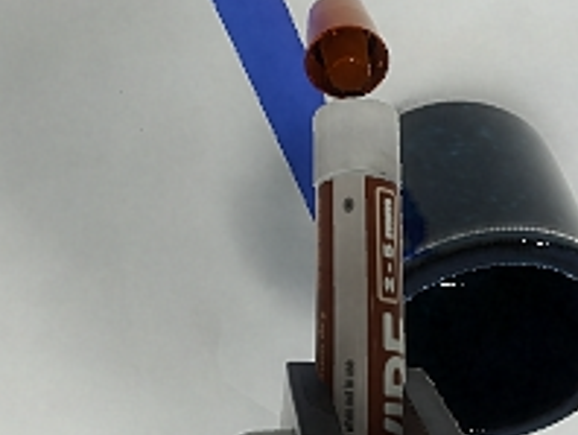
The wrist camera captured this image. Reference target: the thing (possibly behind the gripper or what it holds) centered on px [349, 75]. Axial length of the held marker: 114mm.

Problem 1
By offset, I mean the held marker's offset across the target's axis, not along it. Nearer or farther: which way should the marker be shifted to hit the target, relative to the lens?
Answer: Nearer

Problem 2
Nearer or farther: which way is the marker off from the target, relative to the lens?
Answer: Farther

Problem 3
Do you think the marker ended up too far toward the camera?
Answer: No

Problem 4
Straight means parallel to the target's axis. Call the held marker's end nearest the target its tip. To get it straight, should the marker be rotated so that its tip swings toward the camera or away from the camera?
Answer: Away from the camera

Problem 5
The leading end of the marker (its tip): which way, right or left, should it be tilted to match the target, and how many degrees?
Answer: Left, 8°

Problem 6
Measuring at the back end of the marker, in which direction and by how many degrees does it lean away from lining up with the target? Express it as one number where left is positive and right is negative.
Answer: +8°

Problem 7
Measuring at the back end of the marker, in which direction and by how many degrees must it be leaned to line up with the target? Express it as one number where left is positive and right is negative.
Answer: -8°
